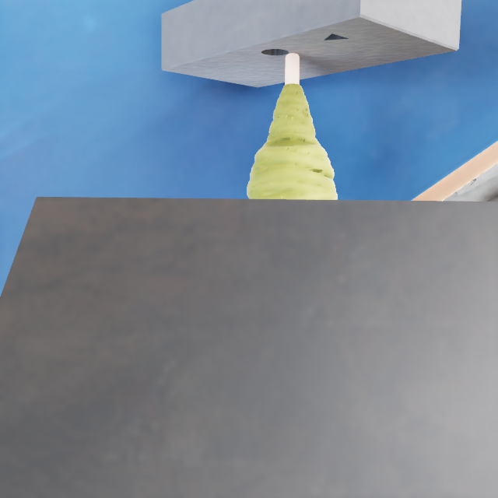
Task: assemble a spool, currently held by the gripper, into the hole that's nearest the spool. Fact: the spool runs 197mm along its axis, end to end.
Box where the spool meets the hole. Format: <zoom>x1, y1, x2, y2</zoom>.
<zoom>220, 10, 370, 160</zoom>
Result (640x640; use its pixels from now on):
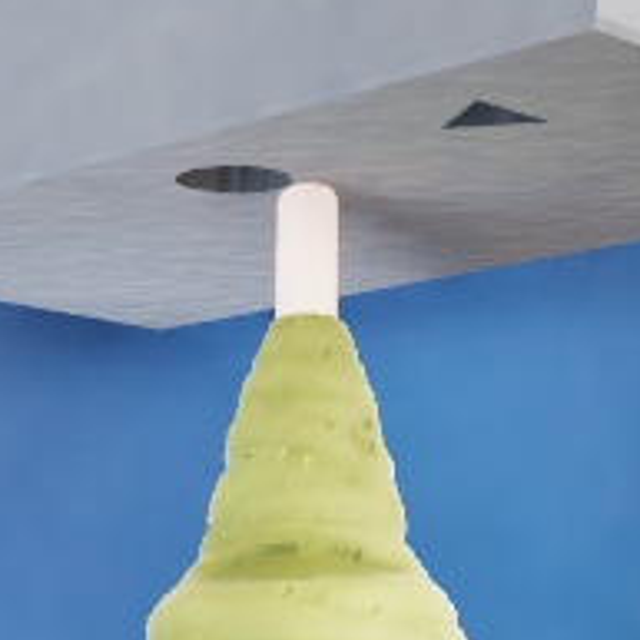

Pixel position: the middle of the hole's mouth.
[233, 179]

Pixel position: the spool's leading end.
[307, 192]

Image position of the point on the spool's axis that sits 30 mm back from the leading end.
[302, 600]

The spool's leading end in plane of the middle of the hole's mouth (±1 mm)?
Yes

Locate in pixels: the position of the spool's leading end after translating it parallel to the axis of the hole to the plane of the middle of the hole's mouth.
[307, 186]

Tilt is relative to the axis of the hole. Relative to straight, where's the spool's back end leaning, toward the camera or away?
It's leaning toward the camera.

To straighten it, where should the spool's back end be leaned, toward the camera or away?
It should be leaned away from the camera.

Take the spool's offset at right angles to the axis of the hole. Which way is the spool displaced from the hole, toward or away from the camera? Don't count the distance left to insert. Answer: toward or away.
away

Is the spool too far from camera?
Yes

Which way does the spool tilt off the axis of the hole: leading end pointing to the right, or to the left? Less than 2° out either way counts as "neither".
neither

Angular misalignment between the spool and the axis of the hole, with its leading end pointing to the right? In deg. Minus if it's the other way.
-1
